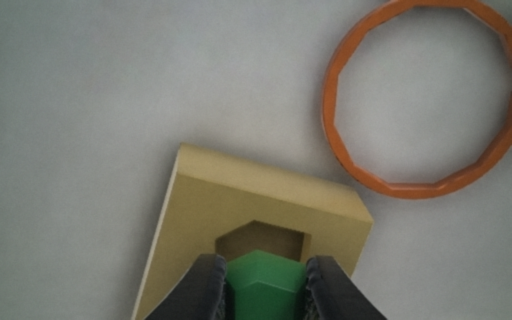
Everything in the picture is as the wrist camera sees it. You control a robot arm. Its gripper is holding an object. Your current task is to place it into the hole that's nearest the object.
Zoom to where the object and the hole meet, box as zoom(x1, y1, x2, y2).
zoom(150, 140, 330, 320)
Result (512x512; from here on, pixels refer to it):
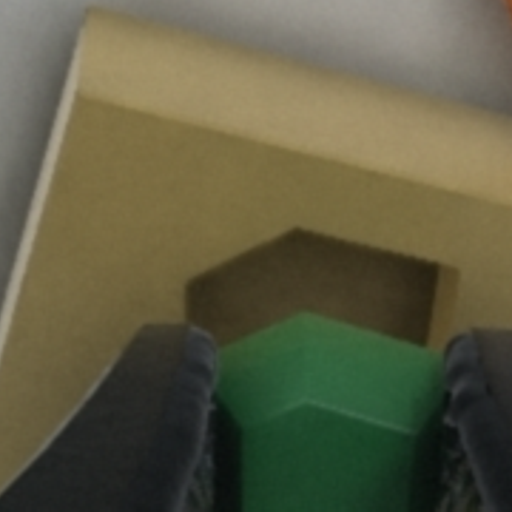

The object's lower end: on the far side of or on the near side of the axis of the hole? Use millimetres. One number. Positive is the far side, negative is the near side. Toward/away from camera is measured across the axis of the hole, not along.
+0.3

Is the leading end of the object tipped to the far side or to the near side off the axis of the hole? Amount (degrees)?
10° to the far side

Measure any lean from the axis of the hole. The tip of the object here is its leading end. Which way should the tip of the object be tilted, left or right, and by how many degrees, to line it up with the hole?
Left, 4 degrees

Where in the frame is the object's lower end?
(323, 401)

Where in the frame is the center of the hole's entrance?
(314, 346)

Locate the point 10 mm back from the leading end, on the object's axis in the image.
(323, 455)

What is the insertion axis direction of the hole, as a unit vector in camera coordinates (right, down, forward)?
[-0.08, -0.34, 0.94]

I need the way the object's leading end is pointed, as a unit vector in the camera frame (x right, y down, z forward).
[0.01, -0.18, 0.98]

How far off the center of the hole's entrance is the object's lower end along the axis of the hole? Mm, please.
7.9 mm

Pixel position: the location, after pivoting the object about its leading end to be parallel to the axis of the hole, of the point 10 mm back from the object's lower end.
(335, 475)

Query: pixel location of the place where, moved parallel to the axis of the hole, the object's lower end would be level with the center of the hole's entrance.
(314, 349)

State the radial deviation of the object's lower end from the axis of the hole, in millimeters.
0.3
